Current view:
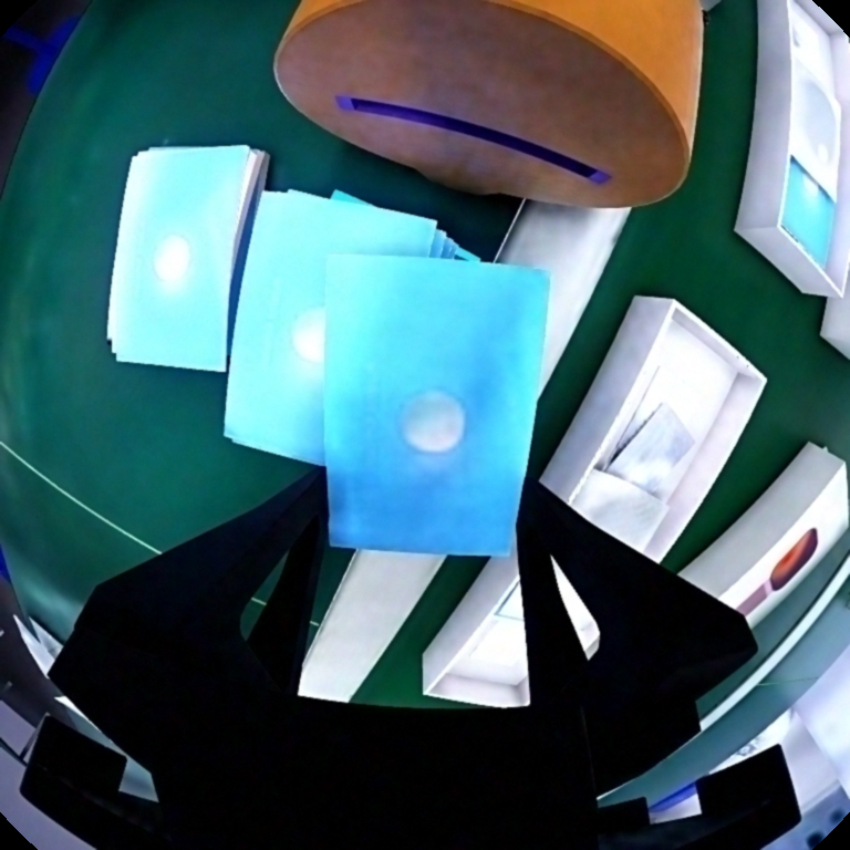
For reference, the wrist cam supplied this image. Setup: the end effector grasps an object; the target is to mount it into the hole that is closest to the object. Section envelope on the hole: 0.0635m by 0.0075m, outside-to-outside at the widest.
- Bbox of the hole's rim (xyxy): [350, 98, 598, 177]
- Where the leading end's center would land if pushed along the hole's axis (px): (476,138)
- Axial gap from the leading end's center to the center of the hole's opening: 34.8 mm
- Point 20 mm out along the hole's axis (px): (454,200)
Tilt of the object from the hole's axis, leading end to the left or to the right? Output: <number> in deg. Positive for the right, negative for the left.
-12
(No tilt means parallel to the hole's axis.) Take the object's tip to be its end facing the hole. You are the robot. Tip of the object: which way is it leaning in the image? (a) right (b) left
b
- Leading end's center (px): (440,258)
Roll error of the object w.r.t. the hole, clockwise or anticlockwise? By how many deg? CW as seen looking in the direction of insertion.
1° anticlockwise
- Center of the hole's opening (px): (475,131)
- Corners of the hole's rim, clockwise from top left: (350,98), (598,170), (587,177), (354,110)
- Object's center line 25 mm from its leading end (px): (433,355)
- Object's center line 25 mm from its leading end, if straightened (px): (414,351)
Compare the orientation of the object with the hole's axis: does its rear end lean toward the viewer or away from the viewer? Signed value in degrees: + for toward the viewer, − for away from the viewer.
1
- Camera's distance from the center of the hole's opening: 10.7 cm
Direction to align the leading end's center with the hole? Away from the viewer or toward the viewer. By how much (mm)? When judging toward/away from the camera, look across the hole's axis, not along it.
4.5 mm toward
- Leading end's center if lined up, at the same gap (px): (438,256)
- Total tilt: 12°
